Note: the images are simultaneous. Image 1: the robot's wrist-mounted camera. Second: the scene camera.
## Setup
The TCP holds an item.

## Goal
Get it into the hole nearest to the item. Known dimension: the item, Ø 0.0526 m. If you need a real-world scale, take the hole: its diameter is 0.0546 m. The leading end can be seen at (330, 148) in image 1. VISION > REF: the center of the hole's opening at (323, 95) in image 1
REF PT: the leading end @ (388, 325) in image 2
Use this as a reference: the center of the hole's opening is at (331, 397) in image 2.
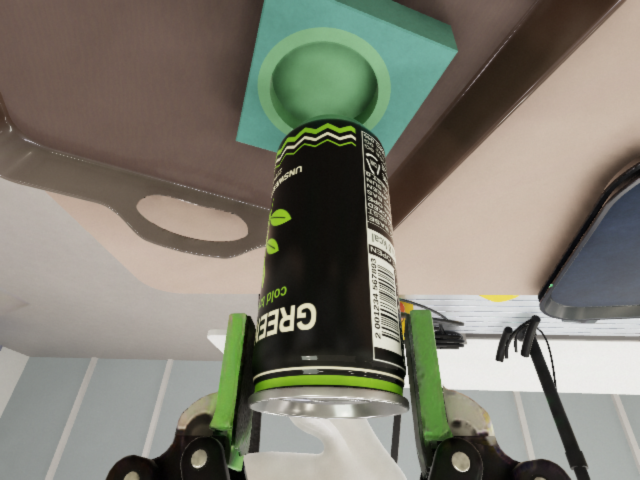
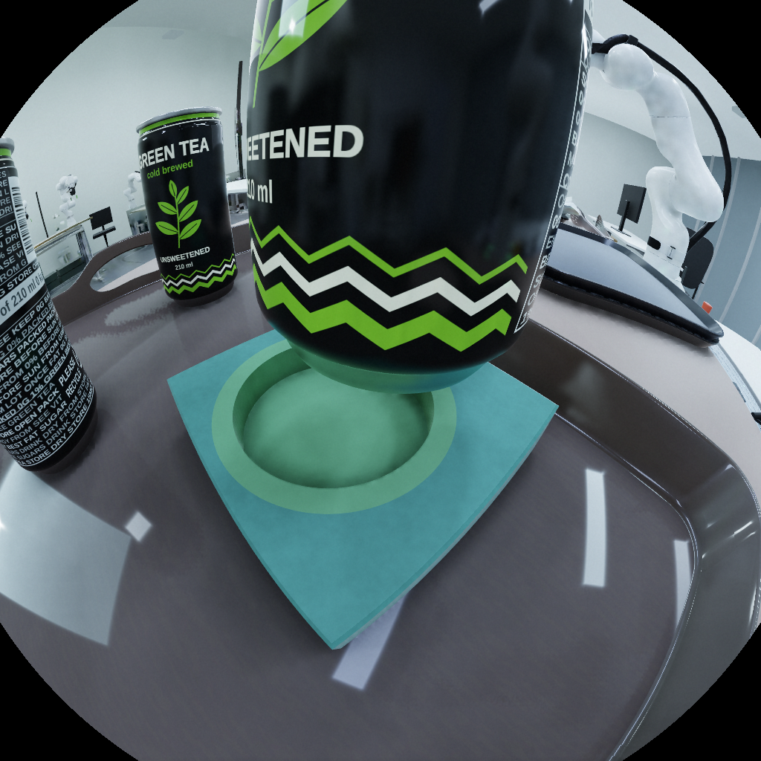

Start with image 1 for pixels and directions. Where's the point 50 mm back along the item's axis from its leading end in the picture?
(329, 232)
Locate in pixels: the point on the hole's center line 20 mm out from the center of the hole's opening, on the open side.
(322, 121)
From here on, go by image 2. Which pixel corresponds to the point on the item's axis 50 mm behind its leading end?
(418, 75)
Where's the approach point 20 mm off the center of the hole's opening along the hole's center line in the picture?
(327, 334)
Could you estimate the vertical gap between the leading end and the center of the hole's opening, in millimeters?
24.0 mm
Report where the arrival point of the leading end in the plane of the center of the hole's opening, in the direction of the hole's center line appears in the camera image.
(383, 404)
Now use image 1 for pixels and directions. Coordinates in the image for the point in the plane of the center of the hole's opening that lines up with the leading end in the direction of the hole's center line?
(332, 117)
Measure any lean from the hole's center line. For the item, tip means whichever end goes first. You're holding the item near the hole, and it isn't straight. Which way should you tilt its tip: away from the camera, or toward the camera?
away
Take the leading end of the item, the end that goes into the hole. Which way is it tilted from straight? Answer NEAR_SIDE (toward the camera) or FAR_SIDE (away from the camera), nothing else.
NEAR_SIDE
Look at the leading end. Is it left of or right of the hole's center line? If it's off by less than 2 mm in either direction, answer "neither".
Right
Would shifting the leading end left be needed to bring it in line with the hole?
Yes
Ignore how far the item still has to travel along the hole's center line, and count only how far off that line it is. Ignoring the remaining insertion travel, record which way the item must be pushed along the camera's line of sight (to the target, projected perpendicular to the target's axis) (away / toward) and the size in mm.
Toward, 12.9 mm
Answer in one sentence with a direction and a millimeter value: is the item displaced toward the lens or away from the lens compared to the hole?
It is displaced 12.9 mm away from the lens.
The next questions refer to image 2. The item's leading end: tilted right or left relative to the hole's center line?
Left
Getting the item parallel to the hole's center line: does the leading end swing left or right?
Right
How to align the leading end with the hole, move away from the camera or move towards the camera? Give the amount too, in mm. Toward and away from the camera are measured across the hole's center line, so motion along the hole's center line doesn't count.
Away, 2.8 mm
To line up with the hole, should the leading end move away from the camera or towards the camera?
Away
